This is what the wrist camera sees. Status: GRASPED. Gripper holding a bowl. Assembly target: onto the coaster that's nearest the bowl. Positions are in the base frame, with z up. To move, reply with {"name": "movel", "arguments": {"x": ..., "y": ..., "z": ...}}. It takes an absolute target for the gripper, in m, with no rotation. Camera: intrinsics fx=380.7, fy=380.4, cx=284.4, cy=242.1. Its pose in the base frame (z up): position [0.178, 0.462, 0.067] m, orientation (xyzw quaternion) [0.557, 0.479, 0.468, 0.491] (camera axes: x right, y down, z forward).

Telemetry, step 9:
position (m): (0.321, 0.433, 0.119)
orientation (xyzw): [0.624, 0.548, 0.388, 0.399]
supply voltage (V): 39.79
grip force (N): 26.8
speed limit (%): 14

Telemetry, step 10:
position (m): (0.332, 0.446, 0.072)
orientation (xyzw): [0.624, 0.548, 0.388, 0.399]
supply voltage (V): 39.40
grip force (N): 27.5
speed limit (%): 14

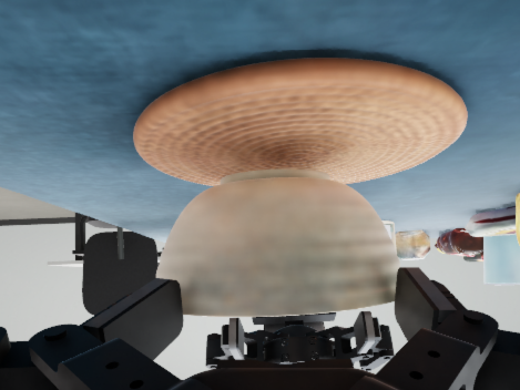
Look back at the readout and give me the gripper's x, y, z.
(0.332, 0.446, 0.072)

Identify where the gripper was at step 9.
(0.321, 0.433, 0.119)

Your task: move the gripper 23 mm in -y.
{"name": "movel", "arguments": {"x": 0.332, "y": 0.423, "z": 0.072}}
